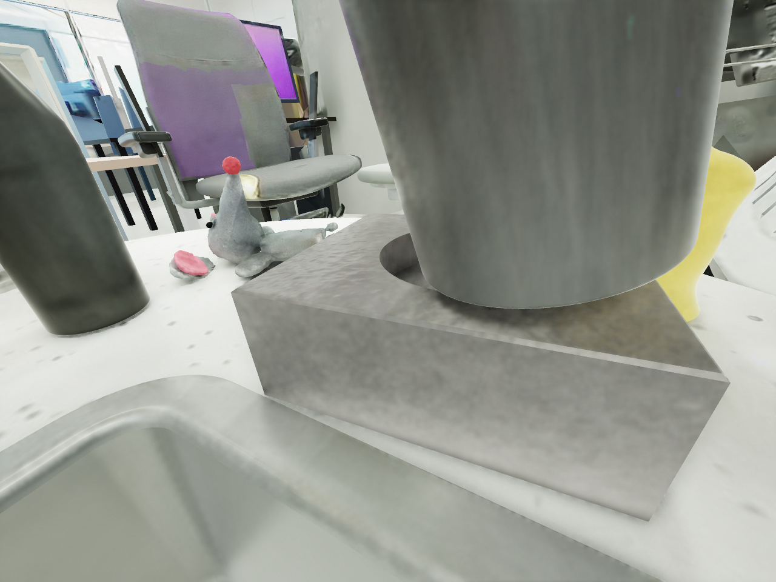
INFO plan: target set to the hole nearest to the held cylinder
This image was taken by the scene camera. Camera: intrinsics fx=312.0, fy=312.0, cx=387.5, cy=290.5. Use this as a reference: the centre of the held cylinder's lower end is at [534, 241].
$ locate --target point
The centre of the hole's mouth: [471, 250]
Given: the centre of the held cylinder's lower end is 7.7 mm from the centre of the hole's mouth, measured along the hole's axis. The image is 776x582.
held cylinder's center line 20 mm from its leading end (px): [522, 125]
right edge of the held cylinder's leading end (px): [688, 218]
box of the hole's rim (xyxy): [379, 224, 577, 294]
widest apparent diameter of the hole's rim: 198 px
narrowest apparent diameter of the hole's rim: 70 px
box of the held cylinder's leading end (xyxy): [422, 195, 697, 311]
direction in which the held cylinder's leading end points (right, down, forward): [0.31, 0.83, 0.46]
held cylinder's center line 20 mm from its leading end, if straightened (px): [554, 118]

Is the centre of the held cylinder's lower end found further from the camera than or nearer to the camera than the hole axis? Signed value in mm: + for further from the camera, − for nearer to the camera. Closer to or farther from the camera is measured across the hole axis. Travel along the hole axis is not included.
-13.7

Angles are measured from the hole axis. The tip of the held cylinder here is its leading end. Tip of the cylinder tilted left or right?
Right

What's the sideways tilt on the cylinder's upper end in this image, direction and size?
Left, 13°

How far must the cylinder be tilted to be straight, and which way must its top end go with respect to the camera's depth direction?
6 degrees, top end away from the camera

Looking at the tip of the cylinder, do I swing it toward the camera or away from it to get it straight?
Toward

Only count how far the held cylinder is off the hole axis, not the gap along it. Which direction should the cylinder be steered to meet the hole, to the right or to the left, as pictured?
It should be steered to the left.

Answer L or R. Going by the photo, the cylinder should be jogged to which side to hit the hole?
L
